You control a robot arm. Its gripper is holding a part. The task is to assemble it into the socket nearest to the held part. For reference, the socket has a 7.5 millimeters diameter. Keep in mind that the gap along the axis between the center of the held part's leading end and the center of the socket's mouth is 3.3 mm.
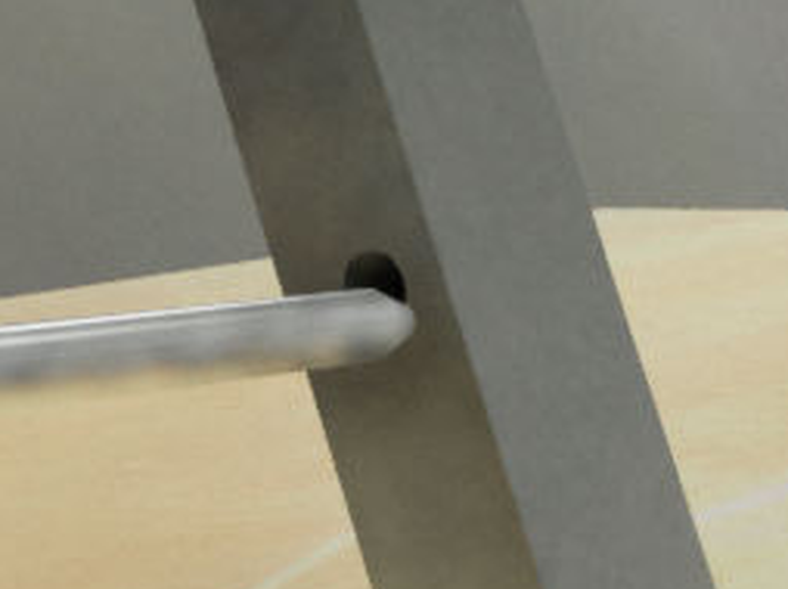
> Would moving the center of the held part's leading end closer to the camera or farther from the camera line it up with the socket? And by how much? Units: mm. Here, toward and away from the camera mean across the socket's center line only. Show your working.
Leading end at [403, 321], socket at [374, 289]
Gap along the axis ≈ 3.3 mm
Pushed straight in, it lands at [426, 315]
Its miss has a component of 45.5 px closer to the camera
Scale that way ≈ 8.33 px/mm
Offset = 45.5 / 8.33 = 5.5 mm
Answer: farther, 5.5 mm

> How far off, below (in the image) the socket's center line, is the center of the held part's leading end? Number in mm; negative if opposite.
3.3

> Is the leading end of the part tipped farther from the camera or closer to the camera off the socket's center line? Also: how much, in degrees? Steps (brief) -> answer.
If it were straight, the part would be seen about 40° from end-on
It's seen about 45° from end-on
Its back end leans 45 - 40 = 5° farther from the camera, so its leading end points closer to the camera
Answer: closer, 5°
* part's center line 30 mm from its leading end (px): [122, 353]
